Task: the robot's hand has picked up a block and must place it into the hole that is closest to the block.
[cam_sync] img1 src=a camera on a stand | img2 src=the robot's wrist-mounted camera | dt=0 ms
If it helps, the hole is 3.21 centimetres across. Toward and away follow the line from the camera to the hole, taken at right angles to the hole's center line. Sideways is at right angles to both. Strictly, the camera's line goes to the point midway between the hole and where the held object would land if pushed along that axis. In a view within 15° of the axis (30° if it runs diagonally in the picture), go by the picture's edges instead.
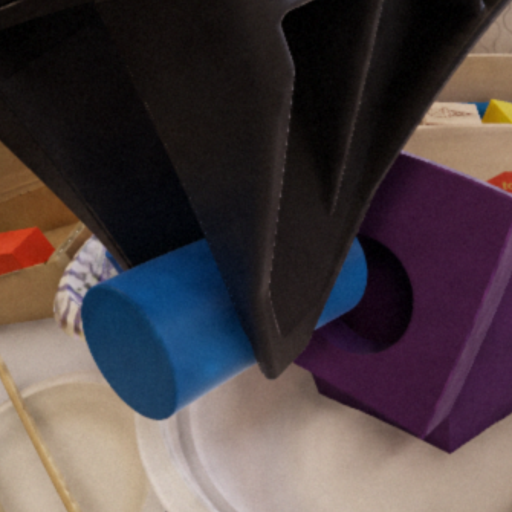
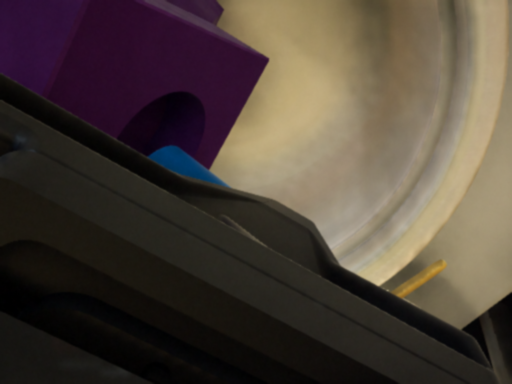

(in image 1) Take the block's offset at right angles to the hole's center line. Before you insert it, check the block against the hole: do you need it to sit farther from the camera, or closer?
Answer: Closer
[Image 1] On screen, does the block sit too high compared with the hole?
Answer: Yes
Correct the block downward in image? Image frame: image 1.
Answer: Yes
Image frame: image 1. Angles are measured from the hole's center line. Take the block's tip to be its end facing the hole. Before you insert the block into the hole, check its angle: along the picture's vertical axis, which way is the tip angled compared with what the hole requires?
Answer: Up
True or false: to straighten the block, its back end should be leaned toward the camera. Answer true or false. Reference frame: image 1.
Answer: true
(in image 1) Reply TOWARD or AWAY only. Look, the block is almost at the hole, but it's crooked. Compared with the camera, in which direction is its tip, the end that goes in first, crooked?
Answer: TOWARD
